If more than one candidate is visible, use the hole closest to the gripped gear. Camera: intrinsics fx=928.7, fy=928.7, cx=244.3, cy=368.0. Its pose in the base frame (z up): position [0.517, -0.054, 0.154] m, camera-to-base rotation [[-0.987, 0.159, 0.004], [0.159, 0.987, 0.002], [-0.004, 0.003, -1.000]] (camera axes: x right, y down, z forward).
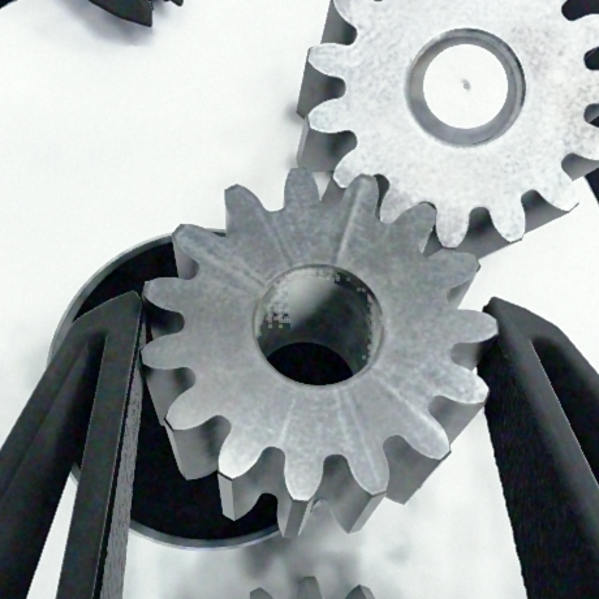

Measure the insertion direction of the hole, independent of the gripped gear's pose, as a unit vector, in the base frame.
[0.00, 0.00, -1.00]
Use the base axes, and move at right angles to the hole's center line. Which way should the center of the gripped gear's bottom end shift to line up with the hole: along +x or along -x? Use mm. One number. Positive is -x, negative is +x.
-14.7
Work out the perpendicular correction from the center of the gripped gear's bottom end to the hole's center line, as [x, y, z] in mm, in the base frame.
[14.7, -2.3, 0.0]
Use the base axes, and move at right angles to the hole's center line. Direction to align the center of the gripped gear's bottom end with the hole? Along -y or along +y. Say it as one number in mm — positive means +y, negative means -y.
-2.3
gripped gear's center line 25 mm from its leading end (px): x=317, y=327
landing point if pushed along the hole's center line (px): x=299, y=389
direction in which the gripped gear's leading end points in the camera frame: [0.00, 0.32, 0.95]
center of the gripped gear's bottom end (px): x=304, y=391
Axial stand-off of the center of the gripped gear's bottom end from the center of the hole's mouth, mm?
Hard to tell when looking along the axis: probably 0 to 15 mm. A look from the side would settle it.
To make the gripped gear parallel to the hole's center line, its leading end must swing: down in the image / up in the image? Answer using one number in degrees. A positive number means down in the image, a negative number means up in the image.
-19
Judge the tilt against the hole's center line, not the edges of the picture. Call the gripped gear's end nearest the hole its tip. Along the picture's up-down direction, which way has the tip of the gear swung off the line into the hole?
Downward
